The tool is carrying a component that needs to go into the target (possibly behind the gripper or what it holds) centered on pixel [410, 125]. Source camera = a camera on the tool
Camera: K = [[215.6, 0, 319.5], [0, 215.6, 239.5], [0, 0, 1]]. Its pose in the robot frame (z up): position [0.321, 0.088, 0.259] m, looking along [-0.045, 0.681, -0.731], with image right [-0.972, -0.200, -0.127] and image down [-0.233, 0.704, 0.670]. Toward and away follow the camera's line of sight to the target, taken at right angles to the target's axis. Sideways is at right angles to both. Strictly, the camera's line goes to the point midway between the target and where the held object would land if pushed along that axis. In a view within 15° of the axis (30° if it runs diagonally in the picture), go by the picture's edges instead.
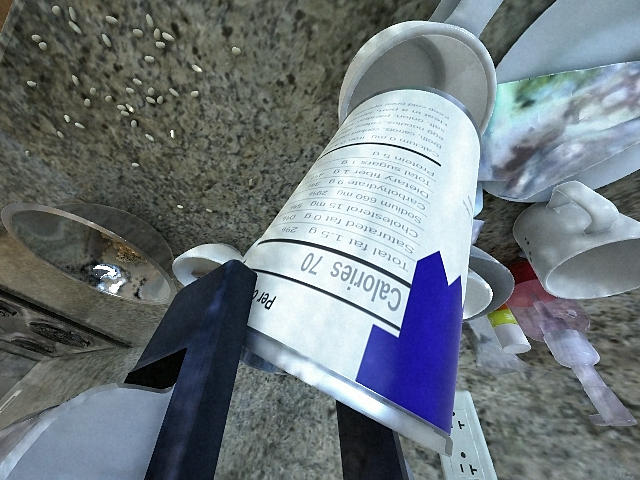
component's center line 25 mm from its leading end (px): (386, 191)
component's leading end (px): (398, 161)
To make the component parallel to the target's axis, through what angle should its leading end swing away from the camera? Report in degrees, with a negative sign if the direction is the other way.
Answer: 0.7
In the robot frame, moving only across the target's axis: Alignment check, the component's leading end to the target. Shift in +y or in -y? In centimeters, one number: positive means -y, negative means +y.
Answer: 1.3
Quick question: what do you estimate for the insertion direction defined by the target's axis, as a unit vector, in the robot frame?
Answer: [0.00, 0.00, -1.00]
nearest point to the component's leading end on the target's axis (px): (420, 140)
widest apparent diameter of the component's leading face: 146 px
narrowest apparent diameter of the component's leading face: 125 px
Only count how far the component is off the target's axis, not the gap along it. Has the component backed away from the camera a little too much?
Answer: Yes
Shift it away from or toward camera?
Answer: Toward
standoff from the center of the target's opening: 2.8 cm
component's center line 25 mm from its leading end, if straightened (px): (405, 183)
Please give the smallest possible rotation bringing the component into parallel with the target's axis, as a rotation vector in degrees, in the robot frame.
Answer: [18, -15, 0]
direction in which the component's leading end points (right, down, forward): [0.42, -0.77, 0.48]
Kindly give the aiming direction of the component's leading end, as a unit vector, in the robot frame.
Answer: [-0.25, -0.30, -0.92]
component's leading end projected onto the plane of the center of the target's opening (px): (392, 144)
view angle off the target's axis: 19.2°
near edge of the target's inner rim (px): (379, 54)
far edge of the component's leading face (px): (423, 208)
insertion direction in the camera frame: [0.13, -0.67, 0.73]
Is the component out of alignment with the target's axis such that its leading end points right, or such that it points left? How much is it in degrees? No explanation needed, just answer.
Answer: 22.8° right
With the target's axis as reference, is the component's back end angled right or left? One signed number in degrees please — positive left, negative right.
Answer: 22.8
